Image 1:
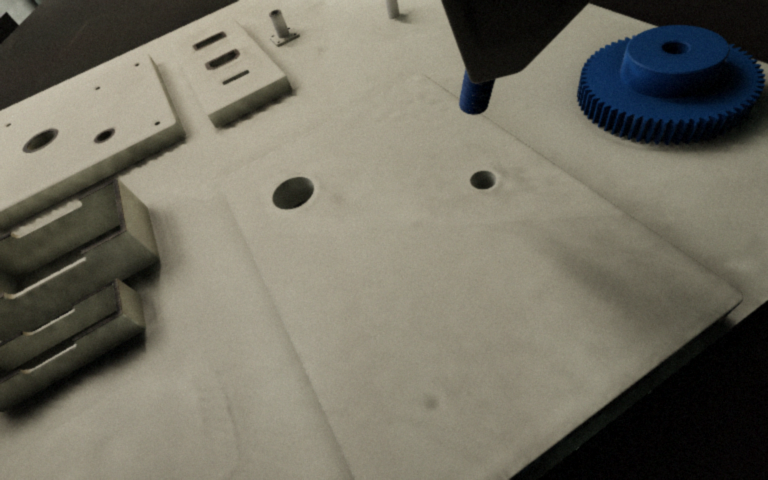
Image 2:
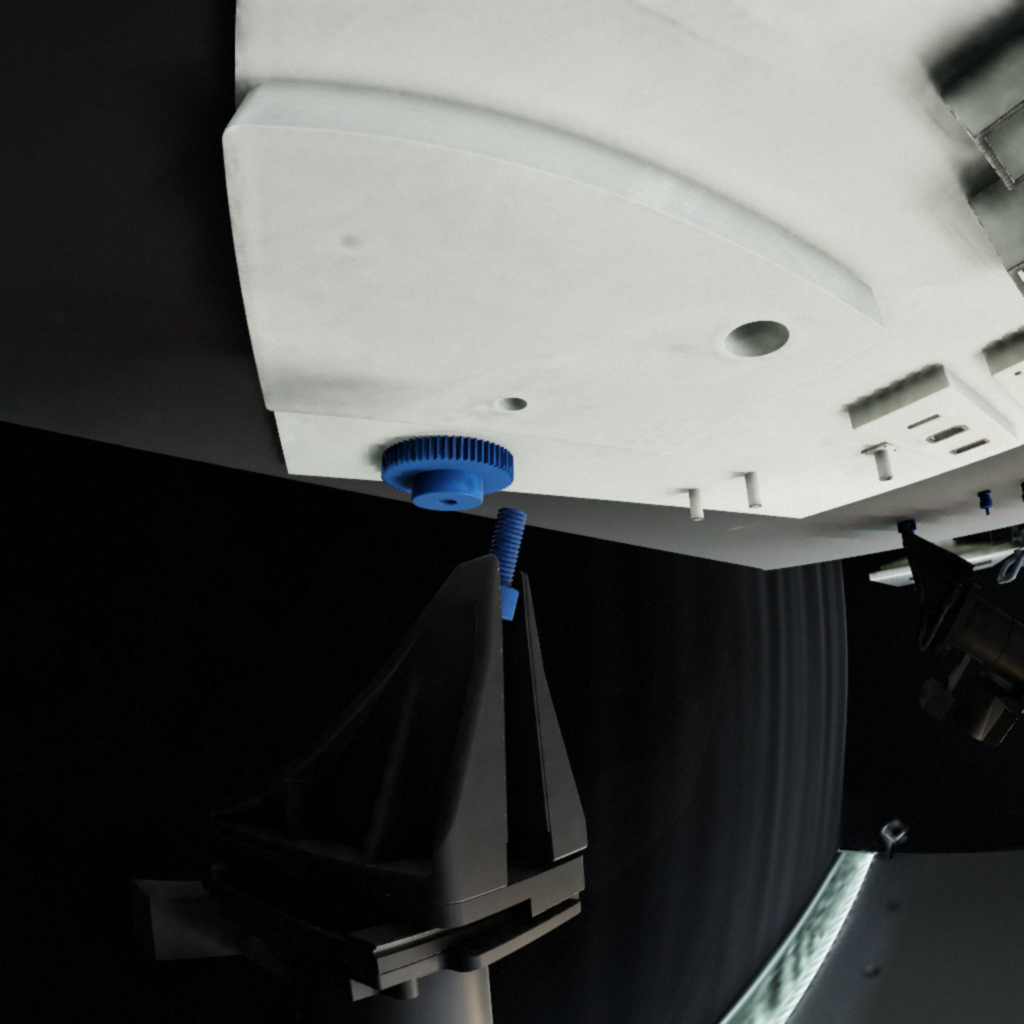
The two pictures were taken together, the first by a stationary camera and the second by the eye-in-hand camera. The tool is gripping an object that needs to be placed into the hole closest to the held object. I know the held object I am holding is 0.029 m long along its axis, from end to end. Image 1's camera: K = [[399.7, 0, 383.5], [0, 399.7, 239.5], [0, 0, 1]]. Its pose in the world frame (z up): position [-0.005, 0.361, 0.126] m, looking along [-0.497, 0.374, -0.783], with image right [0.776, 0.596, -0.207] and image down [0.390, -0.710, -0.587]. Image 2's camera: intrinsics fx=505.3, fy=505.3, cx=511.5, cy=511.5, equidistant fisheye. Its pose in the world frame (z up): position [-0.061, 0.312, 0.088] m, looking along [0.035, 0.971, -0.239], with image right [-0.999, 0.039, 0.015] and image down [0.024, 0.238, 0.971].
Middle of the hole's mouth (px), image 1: (483, 179)
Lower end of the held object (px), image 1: (473, 104)
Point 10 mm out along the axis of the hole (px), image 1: (483, 158)
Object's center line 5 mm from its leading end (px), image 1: (476, 90)
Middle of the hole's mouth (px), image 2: (511, 404)
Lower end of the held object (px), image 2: (513, 512)
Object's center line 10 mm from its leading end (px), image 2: (504, 547)
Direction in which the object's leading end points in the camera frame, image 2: [0.23, -0.95, 0.23]
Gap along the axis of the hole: 35 mm
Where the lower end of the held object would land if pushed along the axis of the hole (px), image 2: (511, 397)
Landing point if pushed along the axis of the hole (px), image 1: (476, 188)

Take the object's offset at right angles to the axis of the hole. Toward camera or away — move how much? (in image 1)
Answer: 4 mm away from the camera.

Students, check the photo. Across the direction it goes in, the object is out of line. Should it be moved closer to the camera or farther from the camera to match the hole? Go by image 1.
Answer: Farther

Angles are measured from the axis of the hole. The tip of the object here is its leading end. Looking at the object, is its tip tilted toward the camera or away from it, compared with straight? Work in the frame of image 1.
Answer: away

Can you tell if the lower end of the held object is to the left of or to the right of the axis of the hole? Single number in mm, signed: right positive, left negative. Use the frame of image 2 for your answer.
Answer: 0

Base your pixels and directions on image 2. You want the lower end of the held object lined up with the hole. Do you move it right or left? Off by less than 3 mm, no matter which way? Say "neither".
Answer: neither
